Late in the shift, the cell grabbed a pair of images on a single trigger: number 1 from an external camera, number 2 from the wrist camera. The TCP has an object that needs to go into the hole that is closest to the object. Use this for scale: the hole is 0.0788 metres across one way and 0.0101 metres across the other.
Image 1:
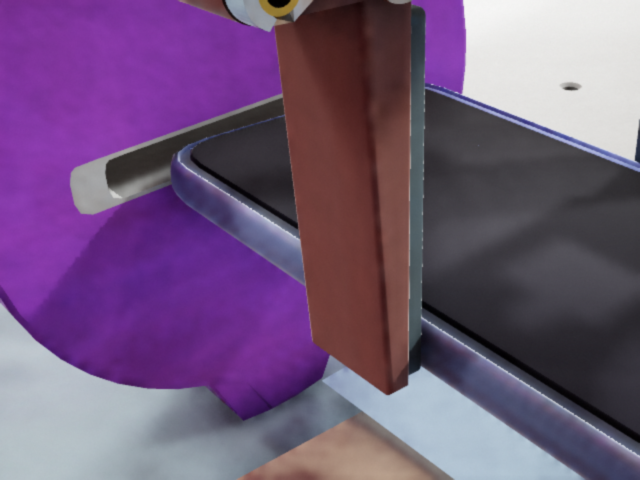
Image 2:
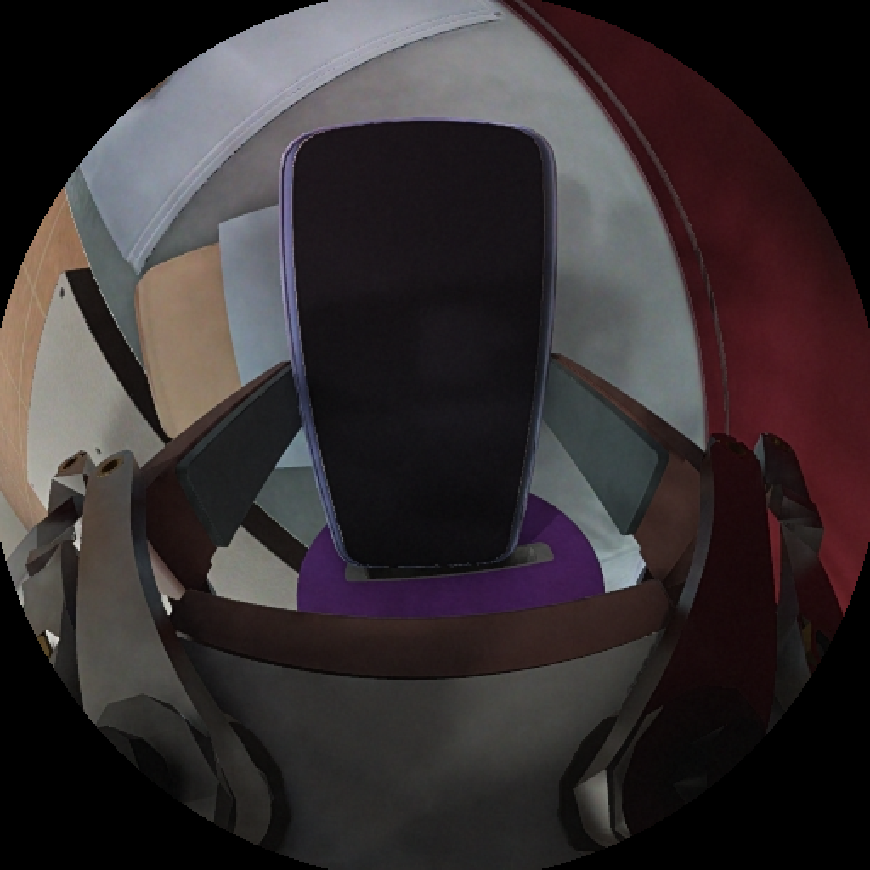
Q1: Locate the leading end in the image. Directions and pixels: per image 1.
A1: (293, 125)
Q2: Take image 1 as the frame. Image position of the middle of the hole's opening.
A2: (256, 127)
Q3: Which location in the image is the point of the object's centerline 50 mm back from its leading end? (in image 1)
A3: (434, 196)
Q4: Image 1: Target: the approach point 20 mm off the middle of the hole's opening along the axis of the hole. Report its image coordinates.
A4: (307, 154)
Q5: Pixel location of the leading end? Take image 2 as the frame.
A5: (427, 561)
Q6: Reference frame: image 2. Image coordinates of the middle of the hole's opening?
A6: (451, 564)
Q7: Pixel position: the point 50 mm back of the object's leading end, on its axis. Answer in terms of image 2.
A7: (423, 470)
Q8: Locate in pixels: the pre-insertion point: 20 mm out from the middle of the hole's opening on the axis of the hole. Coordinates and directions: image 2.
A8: (452, 534)
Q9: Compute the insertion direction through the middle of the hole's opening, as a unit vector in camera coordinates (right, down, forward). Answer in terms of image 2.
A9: [0.02, 0.89, 0.46]
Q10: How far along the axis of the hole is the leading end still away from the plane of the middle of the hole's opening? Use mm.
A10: 0 mm
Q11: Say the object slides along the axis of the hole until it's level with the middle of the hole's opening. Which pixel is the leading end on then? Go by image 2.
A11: (427, 562)
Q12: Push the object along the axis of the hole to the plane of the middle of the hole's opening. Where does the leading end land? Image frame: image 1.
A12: (292, 125)
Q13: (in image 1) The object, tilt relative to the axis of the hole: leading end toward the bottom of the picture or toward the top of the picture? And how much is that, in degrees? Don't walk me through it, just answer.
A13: 0°
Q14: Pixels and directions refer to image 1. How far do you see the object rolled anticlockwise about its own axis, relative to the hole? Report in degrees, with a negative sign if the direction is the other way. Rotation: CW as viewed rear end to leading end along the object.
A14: -3
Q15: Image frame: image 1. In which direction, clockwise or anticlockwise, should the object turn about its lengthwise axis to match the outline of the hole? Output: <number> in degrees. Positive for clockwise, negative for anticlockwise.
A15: -3
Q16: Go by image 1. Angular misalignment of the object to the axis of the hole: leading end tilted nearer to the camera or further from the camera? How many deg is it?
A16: Further, 1°
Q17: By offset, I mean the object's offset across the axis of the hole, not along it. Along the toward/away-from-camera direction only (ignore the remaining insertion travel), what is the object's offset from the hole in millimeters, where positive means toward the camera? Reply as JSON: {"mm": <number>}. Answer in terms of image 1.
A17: {"mm": -10}
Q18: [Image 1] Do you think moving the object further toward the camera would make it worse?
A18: No
